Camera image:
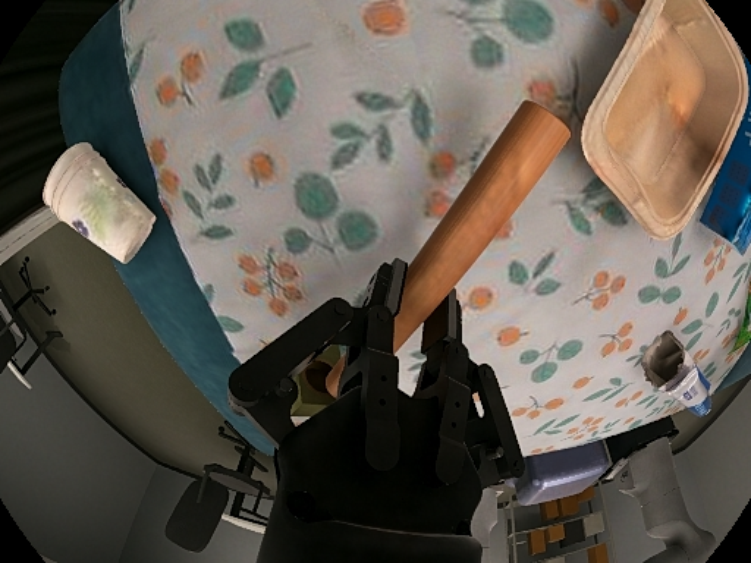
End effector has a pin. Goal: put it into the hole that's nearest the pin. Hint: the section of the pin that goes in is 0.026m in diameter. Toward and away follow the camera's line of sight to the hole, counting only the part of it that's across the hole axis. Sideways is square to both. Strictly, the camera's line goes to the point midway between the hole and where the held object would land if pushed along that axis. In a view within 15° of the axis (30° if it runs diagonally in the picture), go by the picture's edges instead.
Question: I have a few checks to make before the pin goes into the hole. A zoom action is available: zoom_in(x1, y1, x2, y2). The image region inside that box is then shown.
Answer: zoom_in(240, 300, 390, 450)
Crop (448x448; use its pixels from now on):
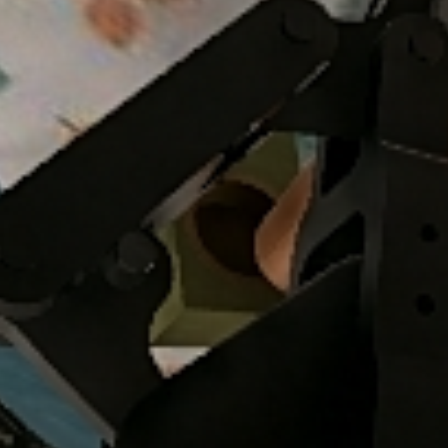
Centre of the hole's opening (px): [245, 228]
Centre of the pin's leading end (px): [298, 256]
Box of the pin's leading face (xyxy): [252, 214, 342, 300]
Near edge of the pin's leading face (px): [270, 286]
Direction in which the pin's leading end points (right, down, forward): [-0.46, 0.70, 0.55]
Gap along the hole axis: 9 mm
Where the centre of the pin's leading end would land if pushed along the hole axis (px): [282, 272]

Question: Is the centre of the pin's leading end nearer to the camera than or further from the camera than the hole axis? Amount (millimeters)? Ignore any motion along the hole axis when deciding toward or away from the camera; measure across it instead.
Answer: 2 mm nearer

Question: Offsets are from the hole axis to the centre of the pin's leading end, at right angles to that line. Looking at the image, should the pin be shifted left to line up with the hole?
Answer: Yes

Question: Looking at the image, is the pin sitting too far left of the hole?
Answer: No

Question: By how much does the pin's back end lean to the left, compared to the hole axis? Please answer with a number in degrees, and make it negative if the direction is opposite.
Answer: 4

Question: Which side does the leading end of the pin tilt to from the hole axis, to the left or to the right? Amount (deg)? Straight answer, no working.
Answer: 4° right
